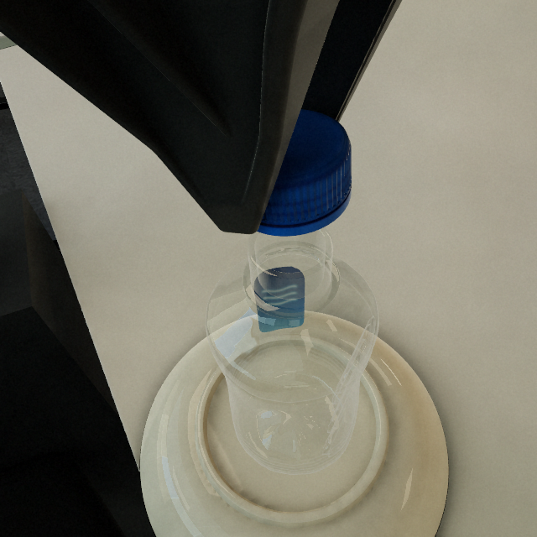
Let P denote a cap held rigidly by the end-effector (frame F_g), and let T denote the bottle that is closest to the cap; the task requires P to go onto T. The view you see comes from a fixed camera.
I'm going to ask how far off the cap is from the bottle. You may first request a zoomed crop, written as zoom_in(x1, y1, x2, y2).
zoom_in(190, 100, 430, 340)
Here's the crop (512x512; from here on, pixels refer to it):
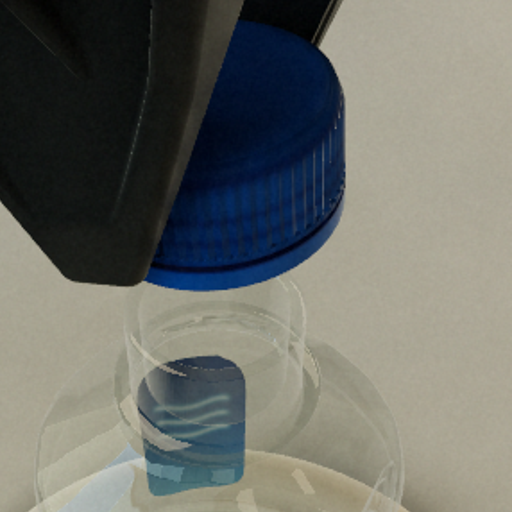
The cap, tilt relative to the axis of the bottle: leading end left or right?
Right
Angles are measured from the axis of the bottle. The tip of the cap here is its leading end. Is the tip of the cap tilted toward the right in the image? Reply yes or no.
yes
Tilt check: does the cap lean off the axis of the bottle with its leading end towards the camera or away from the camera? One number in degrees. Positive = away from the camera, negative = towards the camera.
-2
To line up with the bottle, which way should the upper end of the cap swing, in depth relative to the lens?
Toward the lens
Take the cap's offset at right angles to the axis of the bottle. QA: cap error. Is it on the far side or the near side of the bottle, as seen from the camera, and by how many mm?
Near side, 2.8 mm
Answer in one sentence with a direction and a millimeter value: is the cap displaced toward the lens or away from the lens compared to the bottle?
It is displaced 2.8 mm toward the lens.
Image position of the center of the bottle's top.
(214,308)
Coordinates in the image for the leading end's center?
(214,201)
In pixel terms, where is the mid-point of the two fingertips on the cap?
(187,189)
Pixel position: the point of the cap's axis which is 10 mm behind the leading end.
(207,135)
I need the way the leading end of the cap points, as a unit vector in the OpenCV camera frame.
[0.12, 0.66, 0.75]
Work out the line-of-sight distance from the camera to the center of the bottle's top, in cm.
14.3 cm
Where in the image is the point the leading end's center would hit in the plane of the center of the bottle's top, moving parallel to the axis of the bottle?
(216,323)
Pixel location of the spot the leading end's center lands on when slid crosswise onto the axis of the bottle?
(211,186)
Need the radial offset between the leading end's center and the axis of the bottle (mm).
2.8 mm
